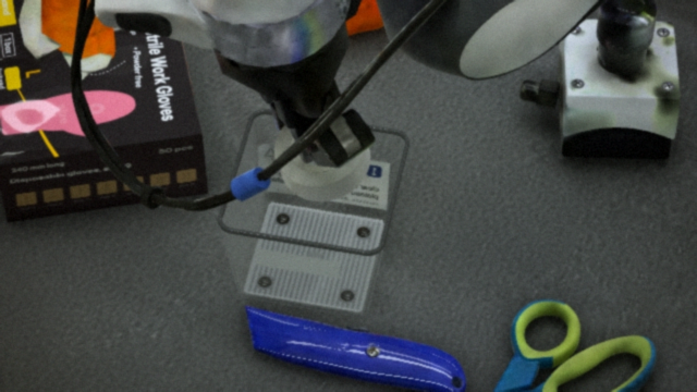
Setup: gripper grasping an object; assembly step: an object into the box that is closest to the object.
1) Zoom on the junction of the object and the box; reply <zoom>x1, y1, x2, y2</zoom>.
<zoom>180, 10, 510, 340</zoom>
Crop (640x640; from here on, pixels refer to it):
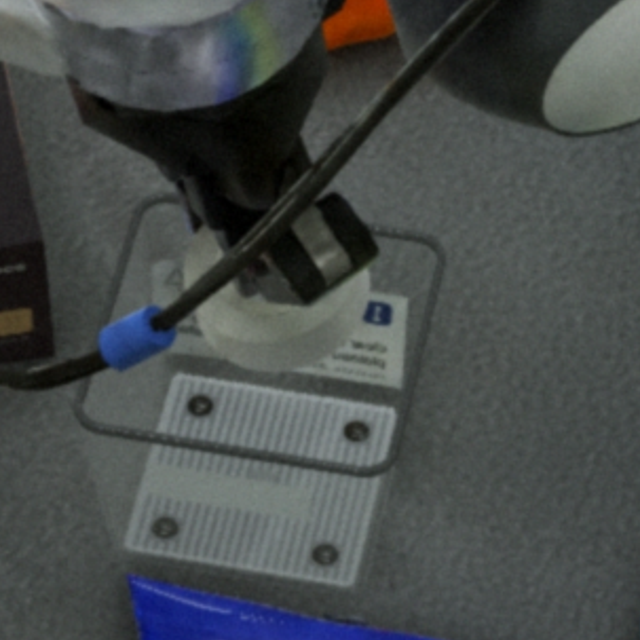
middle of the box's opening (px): (262, 327)
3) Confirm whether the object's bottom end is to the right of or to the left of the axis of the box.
right
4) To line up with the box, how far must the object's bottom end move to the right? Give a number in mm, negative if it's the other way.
-6.1
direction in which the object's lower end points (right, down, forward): [0.18, 0.48, 0.86]
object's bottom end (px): (282, 295)
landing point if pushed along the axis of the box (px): (282, 313)
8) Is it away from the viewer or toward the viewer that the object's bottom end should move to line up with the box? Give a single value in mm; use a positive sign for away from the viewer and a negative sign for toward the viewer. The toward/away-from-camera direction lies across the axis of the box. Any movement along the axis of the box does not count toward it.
-5.8
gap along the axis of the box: 8.4 mm
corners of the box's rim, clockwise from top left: (146, 192), (443, 239), (386, 470), (75, 419)
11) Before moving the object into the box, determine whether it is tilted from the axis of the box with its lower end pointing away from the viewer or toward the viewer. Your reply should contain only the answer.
away
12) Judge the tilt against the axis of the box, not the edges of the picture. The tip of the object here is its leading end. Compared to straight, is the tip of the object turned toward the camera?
No
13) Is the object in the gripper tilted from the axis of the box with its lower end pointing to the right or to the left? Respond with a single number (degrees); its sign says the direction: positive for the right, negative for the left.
+11
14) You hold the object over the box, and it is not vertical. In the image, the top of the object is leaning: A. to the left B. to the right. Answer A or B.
A
